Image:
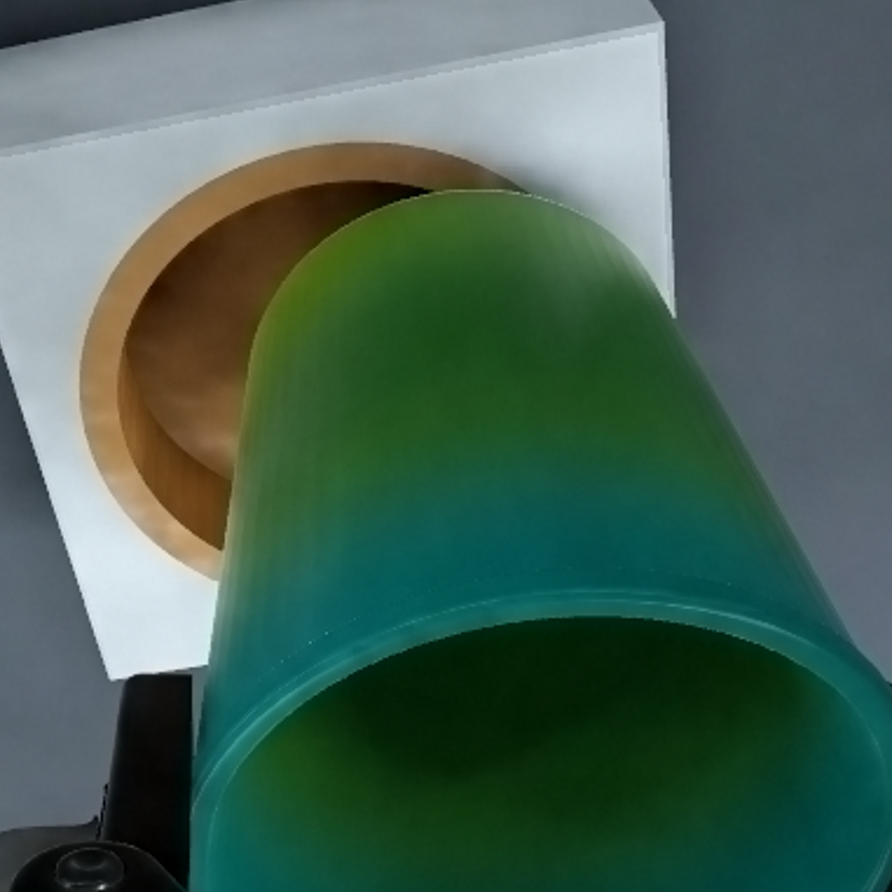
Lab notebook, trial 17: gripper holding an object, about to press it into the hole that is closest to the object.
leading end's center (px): (455, 366)
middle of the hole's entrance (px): (349, 396)
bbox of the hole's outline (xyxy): [117, 182, 581, 578]
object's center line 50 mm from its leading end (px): (508, 651)
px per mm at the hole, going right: 7.8
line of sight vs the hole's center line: 32 degrees
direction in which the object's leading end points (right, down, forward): [-0.01, -0.66, 0.75]
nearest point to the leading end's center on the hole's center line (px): (350, 408)
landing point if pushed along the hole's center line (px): (453, 355)
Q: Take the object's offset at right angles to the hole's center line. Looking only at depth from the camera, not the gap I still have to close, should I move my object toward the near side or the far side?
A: Toward the far side.
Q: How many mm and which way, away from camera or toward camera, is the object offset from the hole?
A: 3.1 mm toward the camera.
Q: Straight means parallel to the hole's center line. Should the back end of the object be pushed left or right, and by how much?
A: Right, 2°
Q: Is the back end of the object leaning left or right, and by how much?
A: Left, 2°
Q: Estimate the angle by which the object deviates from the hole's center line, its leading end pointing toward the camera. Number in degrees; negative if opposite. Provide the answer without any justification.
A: 5
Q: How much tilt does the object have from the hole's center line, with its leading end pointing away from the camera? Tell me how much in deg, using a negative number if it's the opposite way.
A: -5
